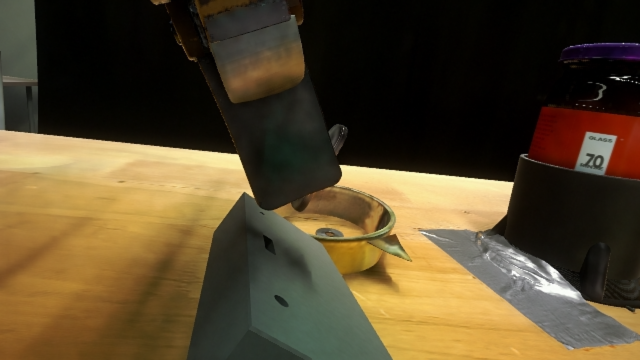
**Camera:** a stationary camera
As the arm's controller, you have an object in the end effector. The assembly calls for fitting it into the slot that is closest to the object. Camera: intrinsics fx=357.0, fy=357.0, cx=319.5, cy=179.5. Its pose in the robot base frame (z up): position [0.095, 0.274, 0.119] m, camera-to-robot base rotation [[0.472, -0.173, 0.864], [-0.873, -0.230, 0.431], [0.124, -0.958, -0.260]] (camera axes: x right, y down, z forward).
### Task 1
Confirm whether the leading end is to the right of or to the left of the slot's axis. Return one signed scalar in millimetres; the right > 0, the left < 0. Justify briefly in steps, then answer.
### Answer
Leading end at [294, 208], slot at [269, 244]
Gap along the axis ≈ 12.0 mm
Pushed straight in, it lands at [268, 244]
Its miss has a component of 0.6 px to the left
Scale that way ≈ 3.67 px/mm
Offset = 0.6 / 3.67 = 0.2 mm
So: -0.2
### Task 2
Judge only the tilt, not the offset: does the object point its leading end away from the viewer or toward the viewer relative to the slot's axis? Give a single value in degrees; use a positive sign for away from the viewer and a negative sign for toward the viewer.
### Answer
3
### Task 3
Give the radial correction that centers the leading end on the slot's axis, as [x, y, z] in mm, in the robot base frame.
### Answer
[0.2, -0.1, -0.1]
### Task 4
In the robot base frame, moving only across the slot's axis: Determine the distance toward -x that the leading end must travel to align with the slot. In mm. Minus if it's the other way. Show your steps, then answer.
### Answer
Move to the right ≈ 0.2 mm, along [0.28, -0.83, -0.48]
Move away from the viewer ≈ 0.2 mm, along [0.87, 0.43, -0.24]
x: 0.2 × 0.28 + 0.2 × 0.87 = 0.2 mm
So: -0.2
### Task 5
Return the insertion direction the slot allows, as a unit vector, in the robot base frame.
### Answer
[-0.40, 0.35, -0.85]
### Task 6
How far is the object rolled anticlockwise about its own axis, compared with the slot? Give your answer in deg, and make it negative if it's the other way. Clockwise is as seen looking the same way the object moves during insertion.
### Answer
6
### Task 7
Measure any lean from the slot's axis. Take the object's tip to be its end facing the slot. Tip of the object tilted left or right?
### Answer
Right
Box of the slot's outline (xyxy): [262, 233, 276, 255]
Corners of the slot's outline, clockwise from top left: [262, 233], [272, 240], [276, 255], [265, 249]
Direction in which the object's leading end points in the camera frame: [-0.49, 0.87, 0.07]
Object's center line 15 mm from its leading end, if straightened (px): [328, 164]
